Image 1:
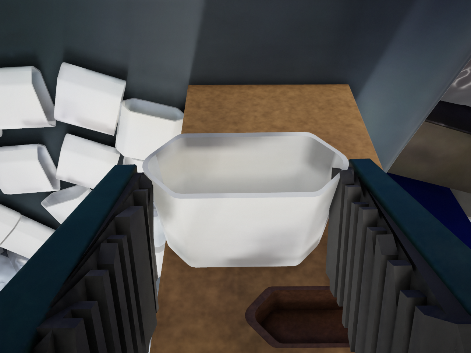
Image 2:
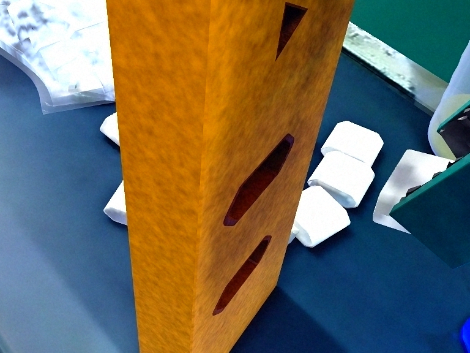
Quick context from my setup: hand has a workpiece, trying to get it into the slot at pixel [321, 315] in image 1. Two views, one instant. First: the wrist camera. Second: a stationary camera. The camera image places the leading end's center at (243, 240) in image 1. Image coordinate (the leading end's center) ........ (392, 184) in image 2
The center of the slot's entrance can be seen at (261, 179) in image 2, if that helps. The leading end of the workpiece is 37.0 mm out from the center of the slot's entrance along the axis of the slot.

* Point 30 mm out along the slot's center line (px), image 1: (337, 252)
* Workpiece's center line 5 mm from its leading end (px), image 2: (407, 188)
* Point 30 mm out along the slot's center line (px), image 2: (342, 222)
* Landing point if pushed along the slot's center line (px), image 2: (296, 136)
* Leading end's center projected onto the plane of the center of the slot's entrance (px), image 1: (241, 321)
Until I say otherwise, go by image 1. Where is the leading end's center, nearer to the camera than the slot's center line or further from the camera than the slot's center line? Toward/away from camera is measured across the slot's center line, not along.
Nearer
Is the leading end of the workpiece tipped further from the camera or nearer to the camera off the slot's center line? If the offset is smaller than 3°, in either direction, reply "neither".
Further
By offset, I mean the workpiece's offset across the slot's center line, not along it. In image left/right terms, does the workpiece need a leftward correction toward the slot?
No
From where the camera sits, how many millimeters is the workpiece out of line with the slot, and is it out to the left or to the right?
22.6 mm, to the left
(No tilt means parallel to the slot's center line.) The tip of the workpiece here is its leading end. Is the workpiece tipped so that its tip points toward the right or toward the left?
Its tip points toward the left.
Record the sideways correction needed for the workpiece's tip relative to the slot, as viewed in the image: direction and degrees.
Right, 3°
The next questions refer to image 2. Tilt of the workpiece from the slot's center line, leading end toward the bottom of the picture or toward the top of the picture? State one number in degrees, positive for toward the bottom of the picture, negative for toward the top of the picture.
10
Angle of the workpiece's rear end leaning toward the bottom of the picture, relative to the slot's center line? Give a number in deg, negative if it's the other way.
-10
